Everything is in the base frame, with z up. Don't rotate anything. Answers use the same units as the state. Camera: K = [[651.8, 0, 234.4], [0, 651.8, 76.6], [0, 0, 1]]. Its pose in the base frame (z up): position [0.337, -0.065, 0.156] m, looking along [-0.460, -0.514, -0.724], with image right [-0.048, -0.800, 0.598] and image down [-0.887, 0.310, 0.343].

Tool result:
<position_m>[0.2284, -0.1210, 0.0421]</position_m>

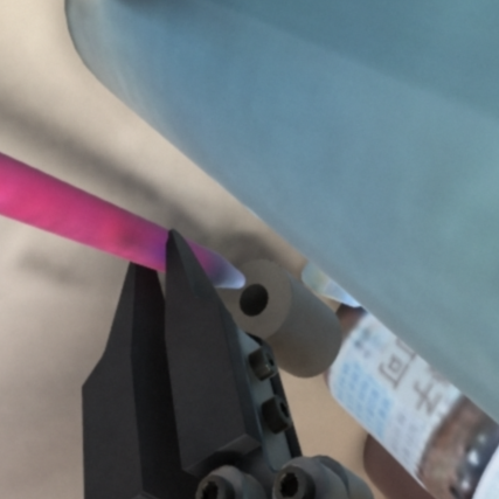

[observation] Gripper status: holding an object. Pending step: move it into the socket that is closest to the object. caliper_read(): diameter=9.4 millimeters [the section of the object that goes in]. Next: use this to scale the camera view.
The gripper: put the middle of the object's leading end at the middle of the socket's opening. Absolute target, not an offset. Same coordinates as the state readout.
[0.2176, -0.1259, 0.0425]

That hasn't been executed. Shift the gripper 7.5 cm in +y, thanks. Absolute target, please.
[0.2284, -0.0460, 0.0421]
